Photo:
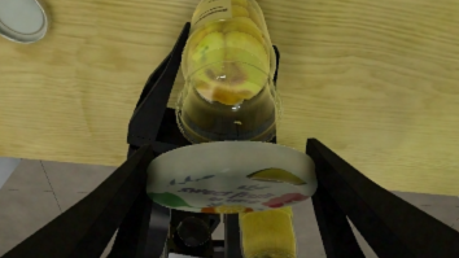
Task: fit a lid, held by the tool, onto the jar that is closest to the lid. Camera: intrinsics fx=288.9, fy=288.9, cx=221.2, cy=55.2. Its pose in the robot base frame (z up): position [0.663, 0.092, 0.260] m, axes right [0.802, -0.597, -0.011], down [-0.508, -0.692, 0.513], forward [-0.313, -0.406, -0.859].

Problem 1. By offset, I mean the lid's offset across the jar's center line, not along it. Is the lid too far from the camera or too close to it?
Too close to the camera, by 12 mm.
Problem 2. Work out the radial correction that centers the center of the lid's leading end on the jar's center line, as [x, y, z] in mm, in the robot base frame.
[-6.8, -9.4, 0.0]
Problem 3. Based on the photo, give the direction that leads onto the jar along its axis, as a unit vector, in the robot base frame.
[0.00, 0.00, -1.00]
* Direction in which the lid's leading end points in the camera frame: [-0.02, -0.79, 0.62]
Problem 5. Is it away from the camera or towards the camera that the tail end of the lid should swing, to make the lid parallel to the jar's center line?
Towards
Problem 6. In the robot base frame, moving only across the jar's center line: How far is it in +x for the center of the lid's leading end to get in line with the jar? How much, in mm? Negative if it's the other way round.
-7
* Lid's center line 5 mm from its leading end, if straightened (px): (231, 183)
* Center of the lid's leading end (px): (230, 171)
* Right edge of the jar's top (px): (283, 118)
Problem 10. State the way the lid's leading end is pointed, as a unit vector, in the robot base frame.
[0.19, 0.30, -0.93]
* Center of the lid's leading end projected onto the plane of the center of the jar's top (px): (229, 101)
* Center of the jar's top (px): (229, 119)
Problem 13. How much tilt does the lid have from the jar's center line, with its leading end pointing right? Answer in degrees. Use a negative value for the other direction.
-1
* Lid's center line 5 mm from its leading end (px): (231, 186)
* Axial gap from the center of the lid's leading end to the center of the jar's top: 39 mm
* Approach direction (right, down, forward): [0.01, -0.51, 0.86]
